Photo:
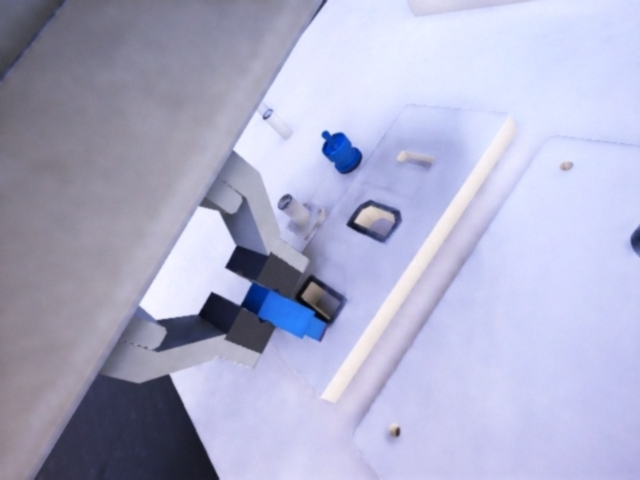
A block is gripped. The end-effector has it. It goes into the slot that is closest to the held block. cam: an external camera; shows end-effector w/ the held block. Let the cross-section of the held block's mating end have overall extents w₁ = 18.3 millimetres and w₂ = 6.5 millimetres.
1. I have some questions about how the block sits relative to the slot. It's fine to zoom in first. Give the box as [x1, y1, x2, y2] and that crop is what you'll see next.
[220, 250, 380, 410]
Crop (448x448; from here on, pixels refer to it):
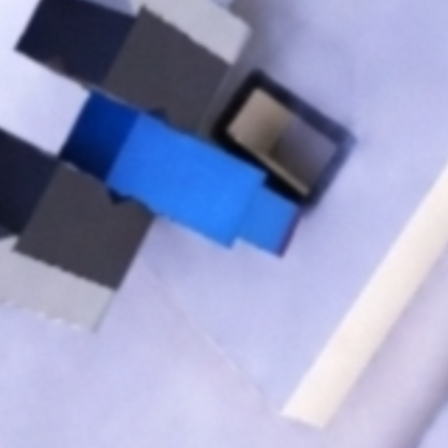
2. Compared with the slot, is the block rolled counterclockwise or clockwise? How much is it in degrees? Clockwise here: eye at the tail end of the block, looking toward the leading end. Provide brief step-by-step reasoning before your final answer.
Across its leading end, its midline runs from [232, 233] to [255, 186]
Matched to the slot, that would run from [229, 231] to [258, 188]
So it's rolled about 11° counterclockwise
=> Counterclockwise, 11°
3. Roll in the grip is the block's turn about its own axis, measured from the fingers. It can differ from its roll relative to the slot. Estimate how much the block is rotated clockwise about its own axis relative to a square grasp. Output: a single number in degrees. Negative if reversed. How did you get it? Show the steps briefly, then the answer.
Across its leading end, its midline runs from [232, 233] to [255, 186]
Square in the fingers, that would run from [232, 233] to [255, 186]
So it's rolled about 0°
=> 0
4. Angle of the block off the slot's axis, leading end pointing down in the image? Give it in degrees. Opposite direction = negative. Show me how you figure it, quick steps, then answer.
Leading end at [243, 209]
20 mm back along its center line: [136, 155]
If it were straight, that would be at [138, 152]
The difference has a component of 3.0 px down in the image
At about 8.94 px/mm, that's 3.0 / 8.94 = 0.3 mm
Its tail end leans asin(0.3 / 20) = 1° that way, so its leading end points up in the image
=> -1
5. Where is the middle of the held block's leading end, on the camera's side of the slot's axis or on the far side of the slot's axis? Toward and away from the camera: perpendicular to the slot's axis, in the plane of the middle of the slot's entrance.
Camera's side
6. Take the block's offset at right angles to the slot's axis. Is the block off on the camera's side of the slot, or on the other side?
the camera's side
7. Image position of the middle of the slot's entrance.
[278, 137]
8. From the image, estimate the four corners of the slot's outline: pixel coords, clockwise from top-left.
[254, 84], [339, 146], [305, 197], [222, 129]
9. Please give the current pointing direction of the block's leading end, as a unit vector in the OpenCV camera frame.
[0.59, 0.46, 0.67]
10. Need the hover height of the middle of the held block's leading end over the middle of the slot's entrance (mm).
4.0 mm
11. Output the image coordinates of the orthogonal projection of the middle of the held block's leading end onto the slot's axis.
[260, 126]
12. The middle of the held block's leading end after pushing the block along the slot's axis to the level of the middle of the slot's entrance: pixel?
[262, 219]
